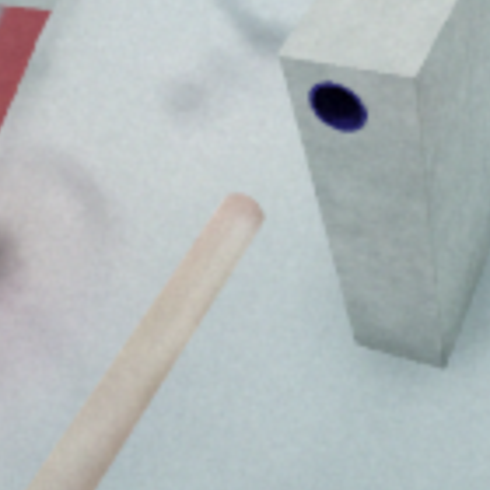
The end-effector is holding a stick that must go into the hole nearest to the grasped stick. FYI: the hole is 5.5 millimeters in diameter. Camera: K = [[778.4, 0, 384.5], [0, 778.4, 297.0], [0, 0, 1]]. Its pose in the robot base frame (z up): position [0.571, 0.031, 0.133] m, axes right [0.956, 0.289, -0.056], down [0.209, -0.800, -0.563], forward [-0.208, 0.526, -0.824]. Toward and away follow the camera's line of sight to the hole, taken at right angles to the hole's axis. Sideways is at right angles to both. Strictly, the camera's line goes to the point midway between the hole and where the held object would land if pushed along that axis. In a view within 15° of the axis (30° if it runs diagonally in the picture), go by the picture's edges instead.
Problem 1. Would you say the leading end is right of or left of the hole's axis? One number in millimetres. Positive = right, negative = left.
-2.5
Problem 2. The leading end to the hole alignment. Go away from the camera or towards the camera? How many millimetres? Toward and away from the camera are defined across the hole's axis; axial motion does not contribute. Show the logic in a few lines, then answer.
Leading end at (246, 206), hole at (337, 107)
Gap along the axis ≈ 16.3 mm
Pushed straight in, it lands at (318, 91)
Its miss has a component of 3.0 px towards the camera
Scale that way ≈ 6.47 px/mm
Offset = 3.0 / 6.47 = 0.5 mm
So: 0.5 mm away
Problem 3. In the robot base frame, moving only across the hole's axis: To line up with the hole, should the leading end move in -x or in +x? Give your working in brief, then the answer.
Move right ≈ 2.5 mm, along [0.87, -0.07, -0.49]
Move away from the camera ≈ 0.5 mm, along [-0.49, 0.04, -0.87]
x: 2.5 × 0.87 + 0.5 × -0.49 = 1.9 mm
So: +x
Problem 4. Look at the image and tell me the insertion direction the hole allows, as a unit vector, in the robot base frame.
[0.08, 1.00, 0.00]
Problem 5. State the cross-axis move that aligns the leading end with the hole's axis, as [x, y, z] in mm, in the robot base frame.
[1.9, -0.2, -1.6]
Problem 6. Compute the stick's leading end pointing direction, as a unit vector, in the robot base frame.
[0.09, 1.00, -0.01]
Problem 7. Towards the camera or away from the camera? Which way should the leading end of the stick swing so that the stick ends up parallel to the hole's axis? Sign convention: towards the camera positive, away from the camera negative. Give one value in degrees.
0
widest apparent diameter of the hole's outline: 54 px
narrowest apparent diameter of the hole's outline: 35 px
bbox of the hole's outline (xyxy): [313, 86, 362, 128]
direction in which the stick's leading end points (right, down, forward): [0.37, -0.77, 0.51]
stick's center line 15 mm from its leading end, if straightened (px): (163, 338)
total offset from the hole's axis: 2.5 mm
